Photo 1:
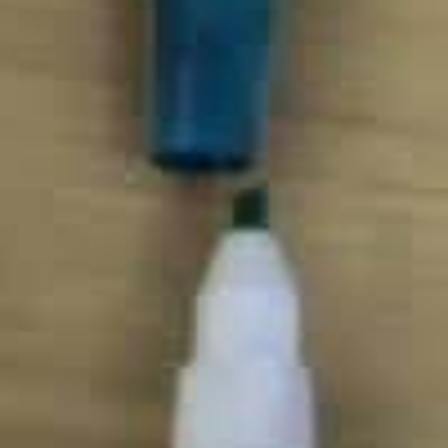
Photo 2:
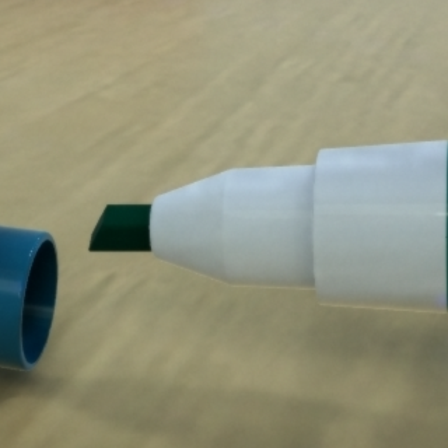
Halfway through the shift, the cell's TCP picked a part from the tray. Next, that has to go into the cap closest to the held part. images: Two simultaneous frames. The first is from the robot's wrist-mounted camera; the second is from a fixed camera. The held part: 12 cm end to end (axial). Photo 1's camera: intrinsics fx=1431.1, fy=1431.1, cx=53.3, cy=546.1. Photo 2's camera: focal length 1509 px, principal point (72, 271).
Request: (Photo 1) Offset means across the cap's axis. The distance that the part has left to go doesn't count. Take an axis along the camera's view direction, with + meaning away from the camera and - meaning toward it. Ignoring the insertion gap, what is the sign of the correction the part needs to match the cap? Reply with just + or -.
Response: +
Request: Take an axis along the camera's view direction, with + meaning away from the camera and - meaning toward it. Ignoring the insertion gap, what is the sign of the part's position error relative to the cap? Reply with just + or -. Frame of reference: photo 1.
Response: -
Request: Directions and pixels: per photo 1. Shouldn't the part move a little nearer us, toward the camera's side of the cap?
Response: No
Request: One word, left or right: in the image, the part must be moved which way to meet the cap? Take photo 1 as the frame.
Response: left
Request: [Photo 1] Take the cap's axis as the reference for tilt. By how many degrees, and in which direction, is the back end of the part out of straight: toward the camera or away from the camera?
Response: 7.5°, toward the camera
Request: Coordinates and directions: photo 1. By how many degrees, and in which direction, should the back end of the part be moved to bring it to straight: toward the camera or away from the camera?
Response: 7.5°, away from the camera
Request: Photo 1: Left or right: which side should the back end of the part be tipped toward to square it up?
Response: Left
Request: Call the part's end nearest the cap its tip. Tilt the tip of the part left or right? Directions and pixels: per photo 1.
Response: Right
